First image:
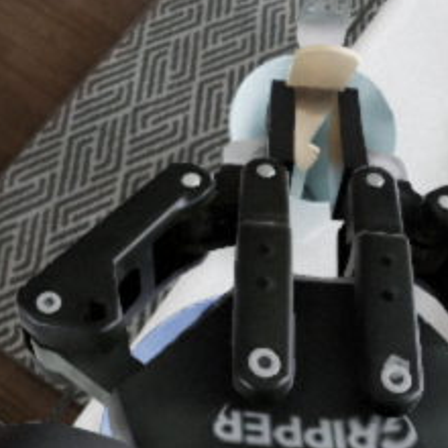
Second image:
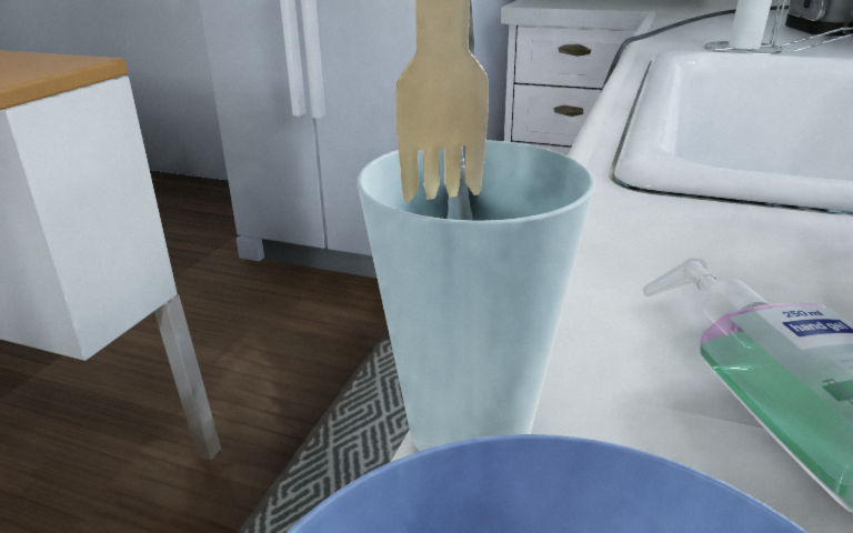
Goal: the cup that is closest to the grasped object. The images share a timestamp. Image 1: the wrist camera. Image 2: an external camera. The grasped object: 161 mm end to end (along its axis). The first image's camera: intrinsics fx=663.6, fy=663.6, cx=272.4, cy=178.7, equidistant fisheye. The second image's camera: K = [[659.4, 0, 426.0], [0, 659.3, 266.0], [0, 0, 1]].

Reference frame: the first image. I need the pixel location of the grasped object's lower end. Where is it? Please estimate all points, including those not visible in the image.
(279, 166)
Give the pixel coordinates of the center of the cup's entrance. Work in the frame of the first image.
(315, 124)
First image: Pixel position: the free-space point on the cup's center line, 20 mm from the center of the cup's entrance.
(322, 105)
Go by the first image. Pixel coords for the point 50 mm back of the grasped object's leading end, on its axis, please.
(289, 143)
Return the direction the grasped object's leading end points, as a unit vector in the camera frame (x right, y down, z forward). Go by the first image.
[-0.07, 0.17, 0.98]
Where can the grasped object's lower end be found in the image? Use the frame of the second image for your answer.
(441, 197)
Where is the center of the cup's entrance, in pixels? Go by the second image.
(474, 174)
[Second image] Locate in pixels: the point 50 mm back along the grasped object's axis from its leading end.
(442, 56)
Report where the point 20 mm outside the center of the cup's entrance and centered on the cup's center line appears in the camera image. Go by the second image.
(475, 122)
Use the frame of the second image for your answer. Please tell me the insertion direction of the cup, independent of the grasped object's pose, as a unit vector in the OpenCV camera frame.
[0.01, 0.88, 0.47]
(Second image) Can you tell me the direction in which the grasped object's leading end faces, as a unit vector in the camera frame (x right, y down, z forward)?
[0.01, 0.74, 0.67]
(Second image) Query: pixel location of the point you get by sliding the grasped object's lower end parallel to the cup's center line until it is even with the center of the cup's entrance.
(441, 205)
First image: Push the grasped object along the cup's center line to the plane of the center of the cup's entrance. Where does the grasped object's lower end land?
(278, 168)
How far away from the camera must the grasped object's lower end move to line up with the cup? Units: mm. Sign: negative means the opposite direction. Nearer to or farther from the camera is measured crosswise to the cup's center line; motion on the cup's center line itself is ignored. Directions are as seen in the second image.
30.2
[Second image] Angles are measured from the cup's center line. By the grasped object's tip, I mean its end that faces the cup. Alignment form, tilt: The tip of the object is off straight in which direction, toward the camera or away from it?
The tip is off straight by 14° away from the camera.
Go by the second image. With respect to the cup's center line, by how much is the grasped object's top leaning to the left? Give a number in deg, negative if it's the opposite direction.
-1
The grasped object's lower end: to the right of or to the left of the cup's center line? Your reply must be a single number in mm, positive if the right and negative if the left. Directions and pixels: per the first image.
-9.8
